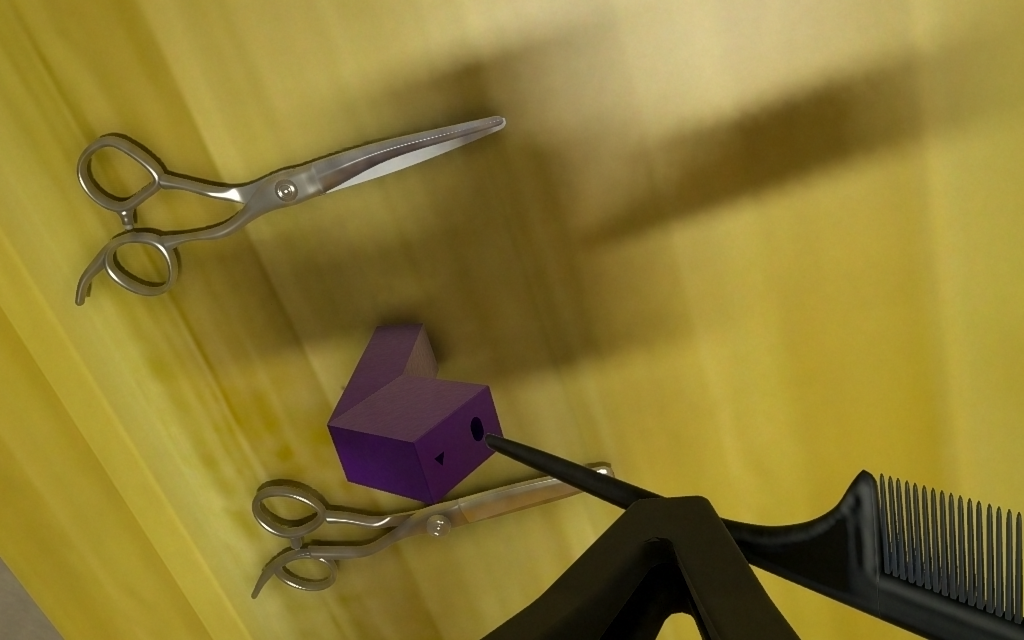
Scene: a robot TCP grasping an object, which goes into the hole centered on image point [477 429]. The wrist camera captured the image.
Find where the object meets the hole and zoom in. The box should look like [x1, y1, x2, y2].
[330, 340, 630, 640]
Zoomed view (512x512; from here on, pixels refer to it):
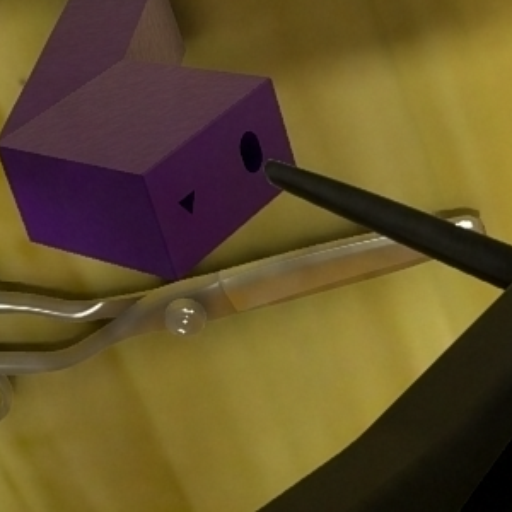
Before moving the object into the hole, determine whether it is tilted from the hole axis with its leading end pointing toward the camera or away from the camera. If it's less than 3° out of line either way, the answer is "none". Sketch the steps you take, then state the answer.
If it were straight, the object would be seen about 49° from end-on
It's seen about 42° from end-on
Its rear end leans 49 - 42 = 7° toward the camera, so its leading end points away from the camera
Final answer: Away
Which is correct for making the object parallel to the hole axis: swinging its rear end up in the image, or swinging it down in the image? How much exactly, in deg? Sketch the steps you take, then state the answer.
Leading end at (267, 170)
30 mm back along its center line: (409, 227)
If it were straight, that would be at (433, 201)
The difference has a component of 29.8 px down in the image
At about 7.67 px/mm, that's 29.8 / 7.67 = 3.9 mm
Its rear end leans asin(3.9 / 30) = 7° that way, so its leading end points up in the image
Final answer: Up, 7°
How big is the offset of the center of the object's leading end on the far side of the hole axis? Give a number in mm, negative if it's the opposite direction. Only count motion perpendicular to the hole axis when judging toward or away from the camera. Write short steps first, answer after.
Leading end at (267, 170), hole at (251, 152)
Gap along the axis ≈ 19.7 mm
Pushed straight in, it lands at (174, 153)
Its miss has a component of 75.5 px toward the camera
Scale that way ≈ 4.28 px/mm
Offset = 75.5 / 4.28 = 17.6 mm
Final answer: -17.6
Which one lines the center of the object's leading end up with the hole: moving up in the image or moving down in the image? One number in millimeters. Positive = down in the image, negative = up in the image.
-2.3
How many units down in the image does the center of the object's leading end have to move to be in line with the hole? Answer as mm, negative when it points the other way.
-2.3
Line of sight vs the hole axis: 48°
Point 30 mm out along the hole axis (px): (395, 177)
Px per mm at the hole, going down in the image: 6.1
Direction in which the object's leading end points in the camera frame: [-0.65, -0.14, 0.75]
